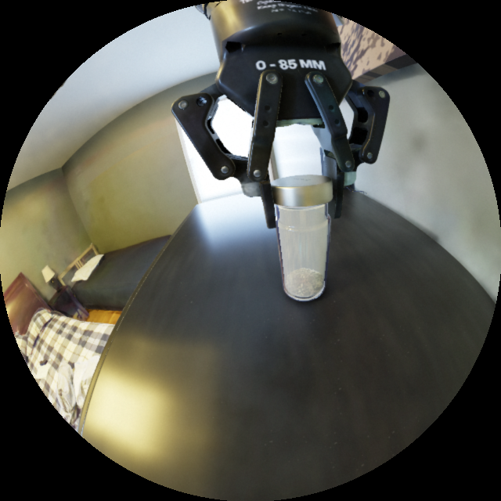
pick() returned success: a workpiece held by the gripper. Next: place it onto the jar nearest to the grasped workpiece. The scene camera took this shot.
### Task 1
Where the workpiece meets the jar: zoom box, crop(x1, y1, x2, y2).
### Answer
crop(230, 160, 330, 260)
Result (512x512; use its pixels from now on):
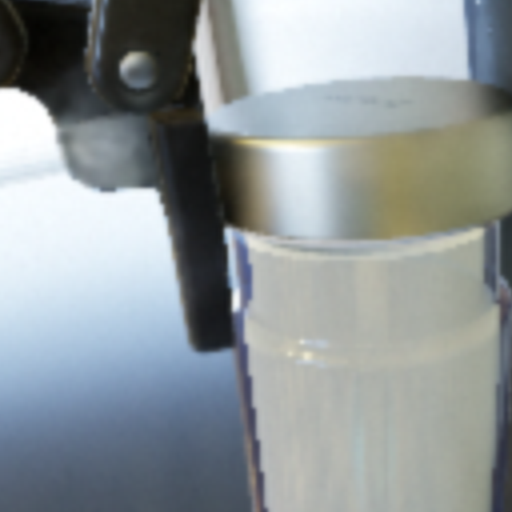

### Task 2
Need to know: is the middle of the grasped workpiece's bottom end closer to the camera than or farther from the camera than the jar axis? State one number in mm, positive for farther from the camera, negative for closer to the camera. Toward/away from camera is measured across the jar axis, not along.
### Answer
-0.6

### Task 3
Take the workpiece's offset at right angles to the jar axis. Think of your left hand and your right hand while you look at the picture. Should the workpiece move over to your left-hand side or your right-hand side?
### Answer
It should move over to the left-hand side.

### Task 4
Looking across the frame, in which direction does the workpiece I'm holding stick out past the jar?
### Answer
To the right.
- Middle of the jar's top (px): [369, 287]
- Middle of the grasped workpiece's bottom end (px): [369, 195]
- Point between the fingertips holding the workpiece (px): [370, 310]
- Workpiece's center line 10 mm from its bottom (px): [362, 127]
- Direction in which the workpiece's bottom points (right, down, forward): [0.20, 0.83, 0.52]
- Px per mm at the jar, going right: 6.6
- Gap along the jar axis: 14.7 mm
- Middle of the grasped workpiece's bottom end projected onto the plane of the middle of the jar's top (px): [376, 288]
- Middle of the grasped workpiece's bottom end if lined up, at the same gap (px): [362, 194]
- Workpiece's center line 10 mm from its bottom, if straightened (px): [362, 127]
